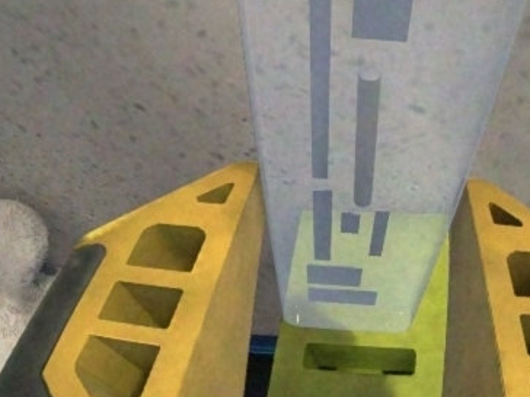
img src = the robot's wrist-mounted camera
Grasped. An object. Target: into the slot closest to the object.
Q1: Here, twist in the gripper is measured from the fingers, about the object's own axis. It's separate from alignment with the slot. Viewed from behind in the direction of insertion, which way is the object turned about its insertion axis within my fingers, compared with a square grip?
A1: Anticlockwise
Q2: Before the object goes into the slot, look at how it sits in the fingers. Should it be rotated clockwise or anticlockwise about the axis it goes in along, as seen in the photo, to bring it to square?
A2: It should be rotated clockwise.
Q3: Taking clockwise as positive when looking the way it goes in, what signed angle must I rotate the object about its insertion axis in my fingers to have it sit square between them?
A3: 1.6°
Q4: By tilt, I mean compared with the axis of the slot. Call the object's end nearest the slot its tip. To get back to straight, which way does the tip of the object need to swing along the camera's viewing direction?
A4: Toward the camera
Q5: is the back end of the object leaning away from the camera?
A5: no
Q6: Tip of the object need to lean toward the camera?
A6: Yes
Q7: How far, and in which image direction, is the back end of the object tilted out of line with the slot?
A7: 7.6° to the right
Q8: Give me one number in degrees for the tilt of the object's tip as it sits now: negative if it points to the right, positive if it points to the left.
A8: +7.6°
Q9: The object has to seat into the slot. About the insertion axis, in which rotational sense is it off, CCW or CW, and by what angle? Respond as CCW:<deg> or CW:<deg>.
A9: CCW:2.8
